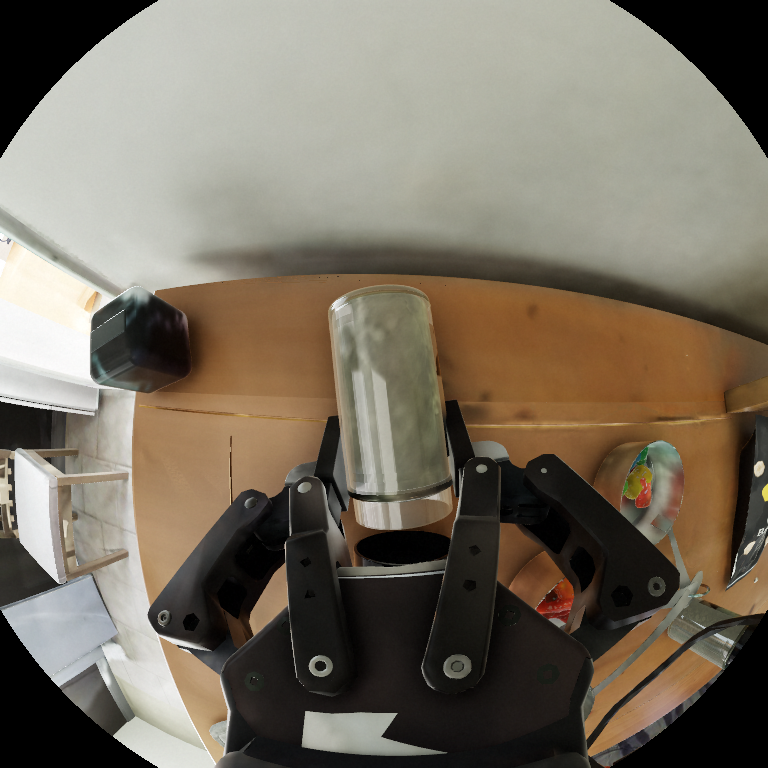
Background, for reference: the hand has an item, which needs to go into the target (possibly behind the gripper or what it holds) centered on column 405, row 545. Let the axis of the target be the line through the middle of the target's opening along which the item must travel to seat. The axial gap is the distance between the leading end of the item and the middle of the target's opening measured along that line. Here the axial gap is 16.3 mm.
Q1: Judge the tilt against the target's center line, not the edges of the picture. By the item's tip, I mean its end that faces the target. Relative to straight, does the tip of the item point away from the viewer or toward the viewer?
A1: away
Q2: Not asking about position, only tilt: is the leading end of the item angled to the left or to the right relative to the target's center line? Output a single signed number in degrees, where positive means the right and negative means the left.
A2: 5.4
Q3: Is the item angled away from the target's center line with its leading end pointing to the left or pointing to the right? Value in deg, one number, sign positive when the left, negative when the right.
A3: -5.4
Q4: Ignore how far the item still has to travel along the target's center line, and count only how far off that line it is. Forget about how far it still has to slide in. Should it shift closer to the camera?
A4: No
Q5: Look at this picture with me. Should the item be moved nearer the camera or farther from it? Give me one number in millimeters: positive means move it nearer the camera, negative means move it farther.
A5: -3.9 mm
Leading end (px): (404, 512)
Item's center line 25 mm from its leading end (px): (397, 453)
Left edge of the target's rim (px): (356, 544)
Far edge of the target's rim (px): (405, 530)
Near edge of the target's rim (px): (405, 564)
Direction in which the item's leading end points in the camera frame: [0.12, 0.99, -0.11]
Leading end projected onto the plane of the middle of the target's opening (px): (404, 548)
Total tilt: 6.5°
